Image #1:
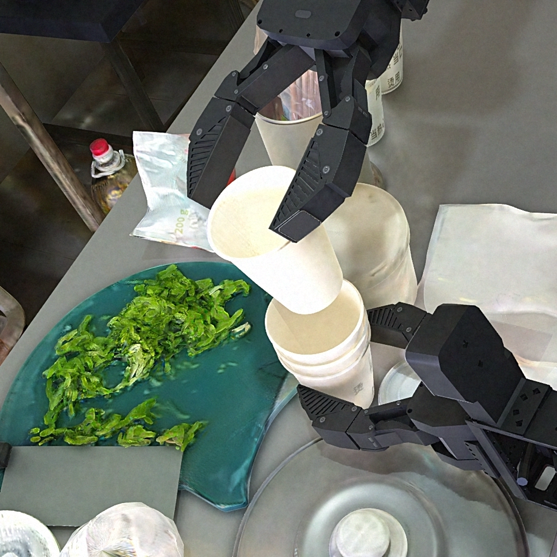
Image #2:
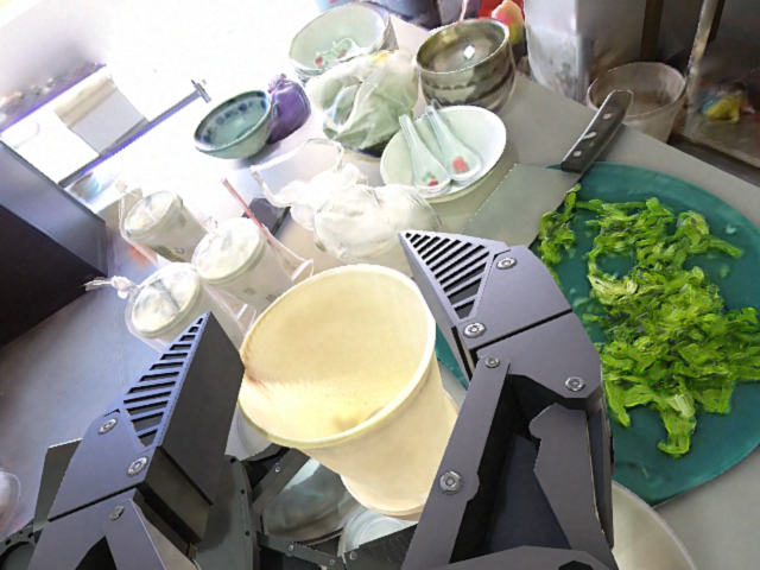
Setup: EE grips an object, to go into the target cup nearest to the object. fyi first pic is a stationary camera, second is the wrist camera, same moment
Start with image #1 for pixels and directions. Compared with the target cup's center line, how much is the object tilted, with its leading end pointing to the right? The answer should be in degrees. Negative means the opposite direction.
9
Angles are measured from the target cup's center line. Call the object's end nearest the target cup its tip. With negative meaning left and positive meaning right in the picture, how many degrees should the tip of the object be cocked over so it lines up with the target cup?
-9°
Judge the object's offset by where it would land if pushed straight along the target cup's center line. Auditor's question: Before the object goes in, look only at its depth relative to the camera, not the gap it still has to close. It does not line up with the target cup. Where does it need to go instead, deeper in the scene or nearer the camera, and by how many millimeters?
Nearer the camera, 12 mm
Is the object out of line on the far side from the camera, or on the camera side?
On the far side from the camera, 12 mm.
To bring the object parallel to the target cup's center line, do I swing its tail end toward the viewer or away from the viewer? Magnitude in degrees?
Away, 1°
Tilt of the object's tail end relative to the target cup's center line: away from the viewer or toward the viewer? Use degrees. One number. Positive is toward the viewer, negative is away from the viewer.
1
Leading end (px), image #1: [311, 285]
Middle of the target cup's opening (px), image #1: [313, 313]
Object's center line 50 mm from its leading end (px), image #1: [286, 250]
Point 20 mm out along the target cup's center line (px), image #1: [307, 299]
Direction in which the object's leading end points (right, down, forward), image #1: [0.41, 0.51, 0.76]
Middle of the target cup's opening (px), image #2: [396, 438]
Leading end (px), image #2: [402, 447]
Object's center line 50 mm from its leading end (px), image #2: [372, 403]
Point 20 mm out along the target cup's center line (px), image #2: [385, 428]
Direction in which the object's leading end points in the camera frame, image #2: [0.31, 0.66, 0.69]
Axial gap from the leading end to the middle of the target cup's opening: 19 mm
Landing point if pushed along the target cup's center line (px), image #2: [413, 456]
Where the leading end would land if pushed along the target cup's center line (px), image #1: [317, 298]
